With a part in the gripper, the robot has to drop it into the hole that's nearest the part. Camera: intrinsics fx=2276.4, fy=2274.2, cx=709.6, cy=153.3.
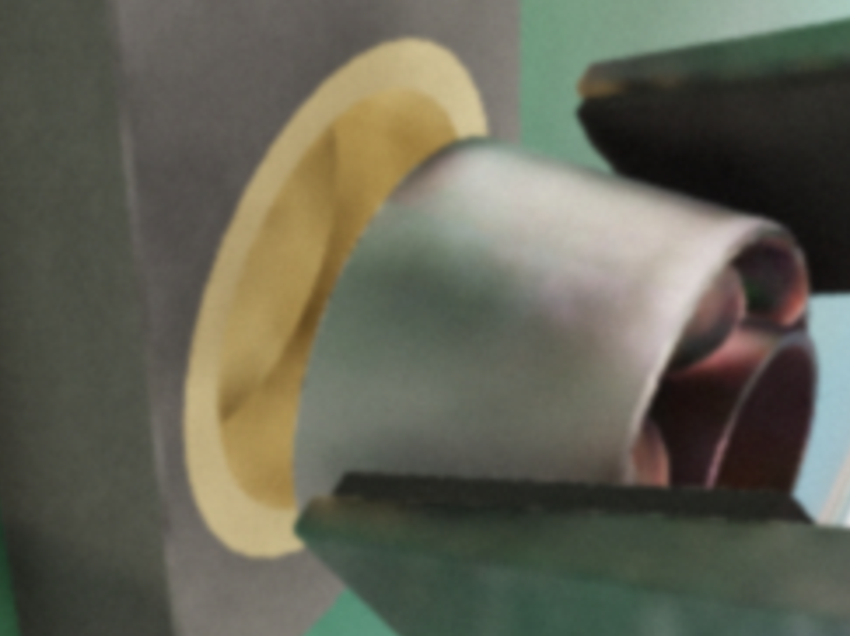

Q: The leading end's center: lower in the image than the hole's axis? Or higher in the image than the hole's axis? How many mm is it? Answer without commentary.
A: Lower, 2.8 mm
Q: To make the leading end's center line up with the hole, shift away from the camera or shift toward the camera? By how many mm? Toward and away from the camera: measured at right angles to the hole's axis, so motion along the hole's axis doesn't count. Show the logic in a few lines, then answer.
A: Leading end at (421, 353), hole at (351, 299)
Gap along the axis ≈ 14.4 mm
Pushed straight in, it lands at (300, 310)
Its miss has a component of 44.1 px toward the camera
Scale that way ≈ 4.6 px/mm
Offset = 44.1 / 4.6 = 9.6 mm
Answer: Away, 9.6 mm
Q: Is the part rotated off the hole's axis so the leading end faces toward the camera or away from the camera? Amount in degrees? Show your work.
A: If it were straight, the part would be seen about 65° from end-on
It's seen about 64° from end-on
Its tail end leans 65 - 64 = 1° toward the camera, so its leading end points away from the camera
Answer: Away, 1 deg
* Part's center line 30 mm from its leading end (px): (692, 447)
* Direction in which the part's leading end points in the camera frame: [-0.90, -0.26, 0.35]
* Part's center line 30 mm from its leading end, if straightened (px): (692, 450)
